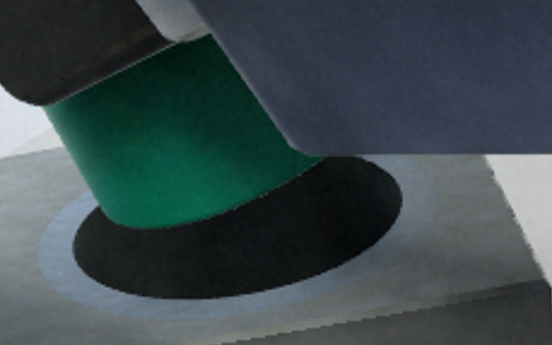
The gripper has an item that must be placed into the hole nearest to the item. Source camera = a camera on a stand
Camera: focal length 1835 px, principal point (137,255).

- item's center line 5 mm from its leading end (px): (221,88)
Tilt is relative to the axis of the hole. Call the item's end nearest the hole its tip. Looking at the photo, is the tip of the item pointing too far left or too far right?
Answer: It's pointing too far right.
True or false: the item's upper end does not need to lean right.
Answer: false
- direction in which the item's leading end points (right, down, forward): [0.47, 0.79, 0.39]
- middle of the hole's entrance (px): (235,218)
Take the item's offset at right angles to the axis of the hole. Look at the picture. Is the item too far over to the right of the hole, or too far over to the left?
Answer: right
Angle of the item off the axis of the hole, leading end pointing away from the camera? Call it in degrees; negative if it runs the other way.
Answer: 0
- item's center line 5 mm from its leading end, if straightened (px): (237,82)
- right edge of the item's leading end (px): (394,60)
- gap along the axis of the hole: 8 mm
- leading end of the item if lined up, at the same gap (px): (221,136)
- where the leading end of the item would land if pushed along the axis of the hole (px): (260,215)
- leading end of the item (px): (246,134)
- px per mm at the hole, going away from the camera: 4.6
